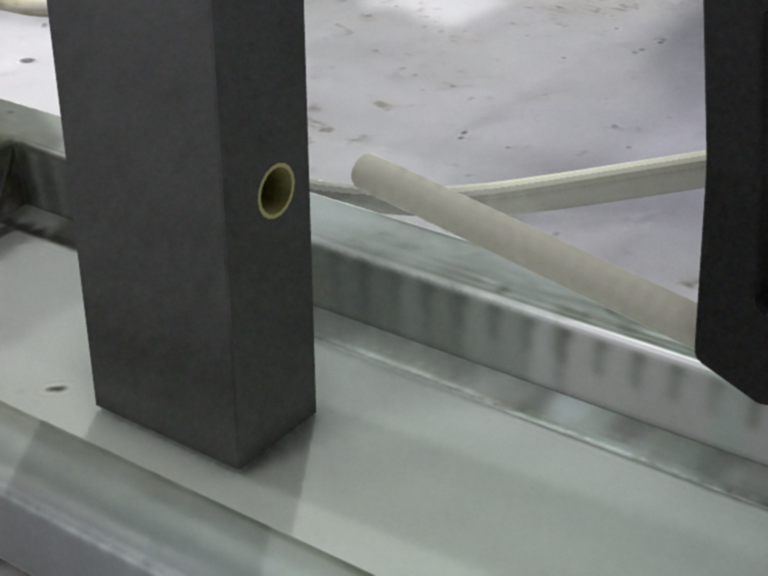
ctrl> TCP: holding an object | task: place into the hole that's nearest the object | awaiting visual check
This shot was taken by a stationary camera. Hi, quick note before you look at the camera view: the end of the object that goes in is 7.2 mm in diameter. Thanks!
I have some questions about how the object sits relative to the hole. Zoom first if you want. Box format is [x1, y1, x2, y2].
[220, 0, 500, 280]
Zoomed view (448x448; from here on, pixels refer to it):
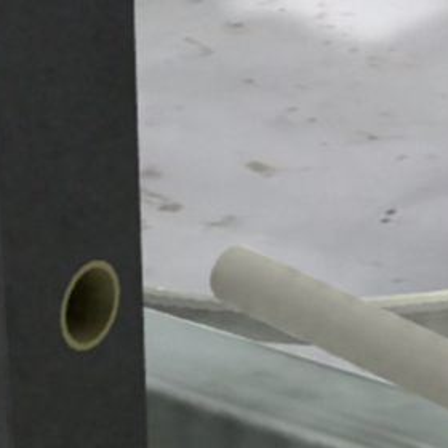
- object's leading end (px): (227,270)
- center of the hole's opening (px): (90,305)
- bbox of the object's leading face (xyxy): [207, 242, 246, 298]
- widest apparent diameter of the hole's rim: 79 px
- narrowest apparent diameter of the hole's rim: 46 px
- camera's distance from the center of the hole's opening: 27.3 cm
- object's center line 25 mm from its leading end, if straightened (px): (406,322)
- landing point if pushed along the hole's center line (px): (111,236)
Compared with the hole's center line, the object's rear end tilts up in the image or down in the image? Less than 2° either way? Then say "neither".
down
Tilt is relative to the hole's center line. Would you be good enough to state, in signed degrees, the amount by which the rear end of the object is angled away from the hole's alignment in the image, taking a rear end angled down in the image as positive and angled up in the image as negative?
+7.5°
